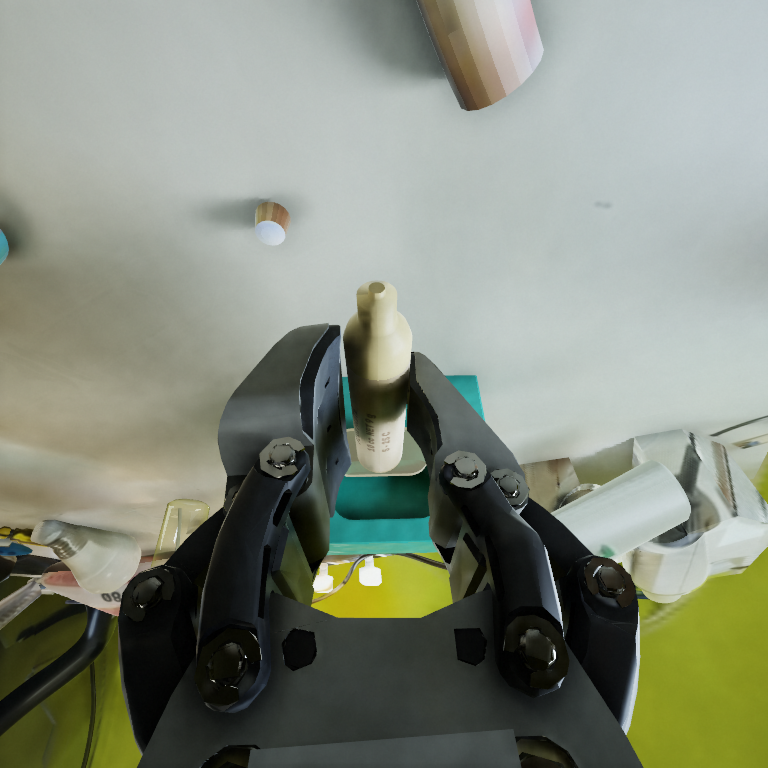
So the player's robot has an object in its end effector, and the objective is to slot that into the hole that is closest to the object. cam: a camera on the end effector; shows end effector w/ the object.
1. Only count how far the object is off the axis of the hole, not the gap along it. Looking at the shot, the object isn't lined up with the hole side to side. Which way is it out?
Left

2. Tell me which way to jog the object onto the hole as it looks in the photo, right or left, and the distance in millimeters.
Right, 3 millimeters

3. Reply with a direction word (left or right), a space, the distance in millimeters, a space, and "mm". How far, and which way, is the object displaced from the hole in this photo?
left 3 mm

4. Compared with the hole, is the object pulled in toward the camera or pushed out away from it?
Pushed out

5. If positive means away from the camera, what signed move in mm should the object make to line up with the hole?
-15 mm

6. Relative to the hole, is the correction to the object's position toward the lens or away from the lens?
Toward the lens
